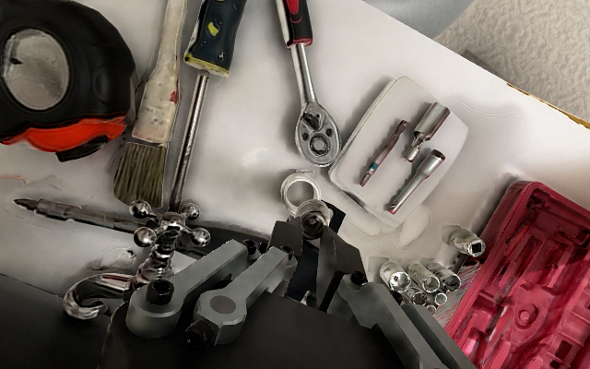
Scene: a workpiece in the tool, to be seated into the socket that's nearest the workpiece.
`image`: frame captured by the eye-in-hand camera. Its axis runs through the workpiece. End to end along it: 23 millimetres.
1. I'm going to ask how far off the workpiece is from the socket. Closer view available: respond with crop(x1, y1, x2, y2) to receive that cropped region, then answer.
crop(250, 160, 350, 260)
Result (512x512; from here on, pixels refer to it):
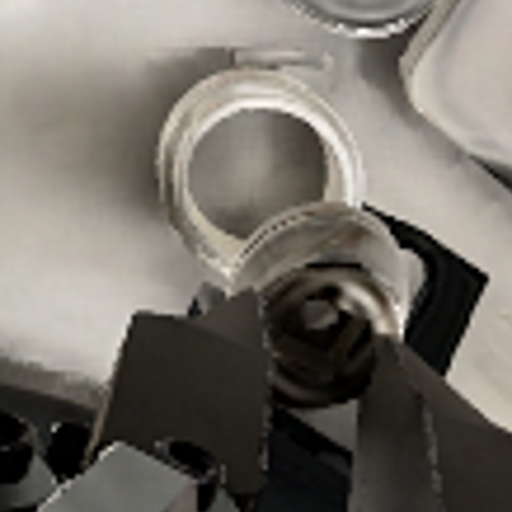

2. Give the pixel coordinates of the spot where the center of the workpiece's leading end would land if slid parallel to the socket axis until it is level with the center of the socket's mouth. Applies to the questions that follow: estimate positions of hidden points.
[289, 243]

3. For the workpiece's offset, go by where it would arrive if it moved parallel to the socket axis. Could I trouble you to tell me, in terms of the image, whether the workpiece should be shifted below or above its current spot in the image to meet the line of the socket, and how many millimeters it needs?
Above, 7 mm

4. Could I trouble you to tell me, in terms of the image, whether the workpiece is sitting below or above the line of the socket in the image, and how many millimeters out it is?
Below, 7 mm

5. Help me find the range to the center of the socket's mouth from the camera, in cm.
22.7 cm

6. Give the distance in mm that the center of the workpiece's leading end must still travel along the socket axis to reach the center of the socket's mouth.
Unclear when looking along the axis: about 10 to 33 mm. A look from the side would help.

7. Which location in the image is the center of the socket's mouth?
[263, 188]

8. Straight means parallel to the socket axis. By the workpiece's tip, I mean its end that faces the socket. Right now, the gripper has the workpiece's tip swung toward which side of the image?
Right

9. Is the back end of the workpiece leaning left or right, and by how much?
Left, 5°

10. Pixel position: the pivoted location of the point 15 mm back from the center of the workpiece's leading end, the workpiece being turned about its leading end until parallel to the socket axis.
[331, 304]

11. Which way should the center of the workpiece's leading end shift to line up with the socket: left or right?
left

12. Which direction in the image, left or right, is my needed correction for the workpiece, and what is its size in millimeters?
Left, 3 mm

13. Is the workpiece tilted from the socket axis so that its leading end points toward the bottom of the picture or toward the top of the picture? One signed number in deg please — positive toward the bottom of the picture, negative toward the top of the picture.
-2

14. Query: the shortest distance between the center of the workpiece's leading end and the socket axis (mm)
8
